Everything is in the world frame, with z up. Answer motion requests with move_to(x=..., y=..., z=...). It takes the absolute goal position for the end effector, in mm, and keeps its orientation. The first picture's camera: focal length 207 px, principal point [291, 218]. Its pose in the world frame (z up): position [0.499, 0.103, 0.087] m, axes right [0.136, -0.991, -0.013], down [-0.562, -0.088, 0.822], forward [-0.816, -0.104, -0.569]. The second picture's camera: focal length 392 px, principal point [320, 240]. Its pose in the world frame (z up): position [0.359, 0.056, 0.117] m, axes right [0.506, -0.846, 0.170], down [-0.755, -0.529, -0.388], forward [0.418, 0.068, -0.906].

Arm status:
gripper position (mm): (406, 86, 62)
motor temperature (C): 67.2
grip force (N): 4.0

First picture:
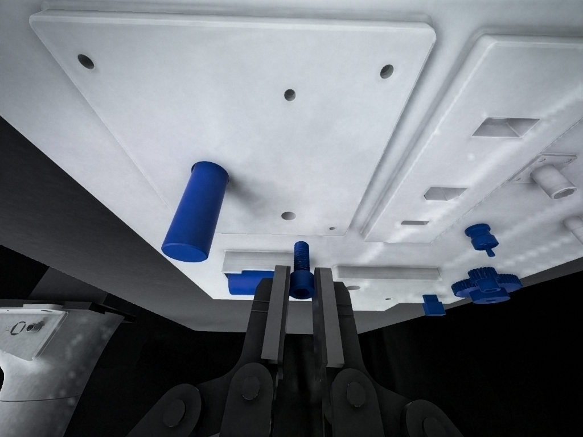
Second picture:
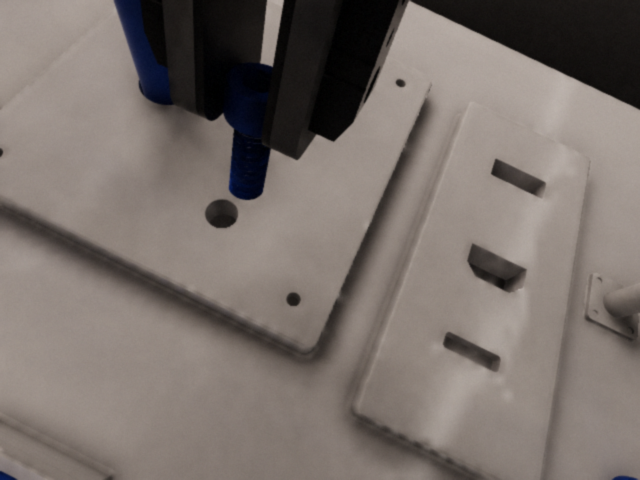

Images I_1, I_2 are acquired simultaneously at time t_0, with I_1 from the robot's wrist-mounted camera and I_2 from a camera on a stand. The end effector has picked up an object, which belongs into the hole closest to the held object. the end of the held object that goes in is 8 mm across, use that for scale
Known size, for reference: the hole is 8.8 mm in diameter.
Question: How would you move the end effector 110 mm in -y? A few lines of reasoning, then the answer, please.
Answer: Now at (406, 86, 62)
Move by (0, -110, 0)
x: 406 + 0 = 406
y: 86 - 110 = -24
z: 62 + 0 = 62
Answer: move_to(x=406, y=-24, z=62)
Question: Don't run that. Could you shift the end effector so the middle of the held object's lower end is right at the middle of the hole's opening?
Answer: move_to(x=405, y=93, z=42)
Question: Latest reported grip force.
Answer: 4.0 N
